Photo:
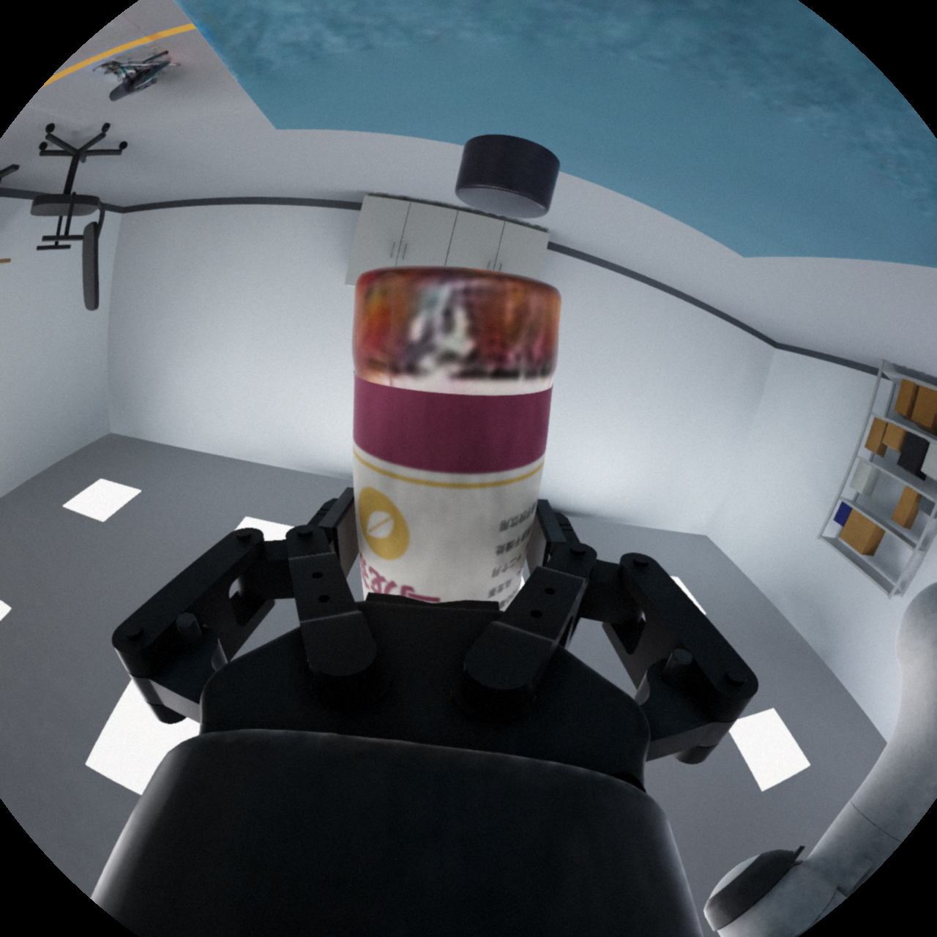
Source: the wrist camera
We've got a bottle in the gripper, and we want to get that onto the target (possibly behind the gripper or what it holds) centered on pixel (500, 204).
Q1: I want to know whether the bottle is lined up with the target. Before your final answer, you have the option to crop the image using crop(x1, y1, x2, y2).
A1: crop(50, 100, 630, 680)
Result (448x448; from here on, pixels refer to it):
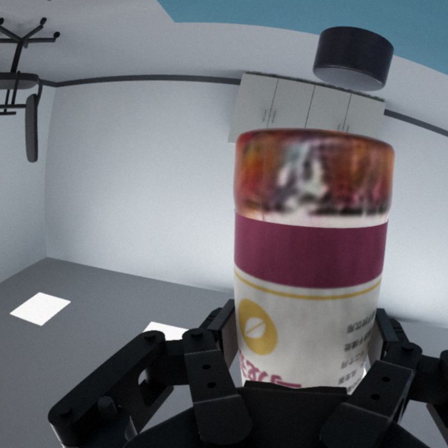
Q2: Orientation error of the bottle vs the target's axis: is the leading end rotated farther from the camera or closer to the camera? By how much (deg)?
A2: closer, 2 degrees
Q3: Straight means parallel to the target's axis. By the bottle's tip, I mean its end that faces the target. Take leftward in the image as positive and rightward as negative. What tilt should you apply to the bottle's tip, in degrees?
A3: -8°
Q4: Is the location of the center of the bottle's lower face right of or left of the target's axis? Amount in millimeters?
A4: left, 7.5 mm
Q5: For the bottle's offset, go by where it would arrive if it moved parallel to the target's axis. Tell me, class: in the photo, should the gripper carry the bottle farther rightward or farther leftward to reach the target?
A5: It should carry it farther rightward.
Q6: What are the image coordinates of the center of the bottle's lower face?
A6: (316, 133)
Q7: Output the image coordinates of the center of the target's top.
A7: (347, 80)
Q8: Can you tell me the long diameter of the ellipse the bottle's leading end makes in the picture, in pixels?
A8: 148 px
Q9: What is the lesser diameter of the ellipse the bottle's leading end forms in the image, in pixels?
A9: 12 px
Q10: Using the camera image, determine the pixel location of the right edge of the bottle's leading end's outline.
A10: (389, 141)
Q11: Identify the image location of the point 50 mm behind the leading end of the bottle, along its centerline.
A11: (307, 251)
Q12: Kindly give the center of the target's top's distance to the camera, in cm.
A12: 13.3 cm
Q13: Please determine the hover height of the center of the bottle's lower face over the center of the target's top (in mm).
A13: 25.8 mm
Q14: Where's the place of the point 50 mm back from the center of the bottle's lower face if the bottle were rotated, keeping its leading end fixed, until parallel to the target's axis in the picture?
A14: (291, 250)
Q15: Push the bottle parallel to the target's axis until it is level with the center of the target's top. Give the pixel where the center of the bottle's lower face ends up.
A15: (330, 75)
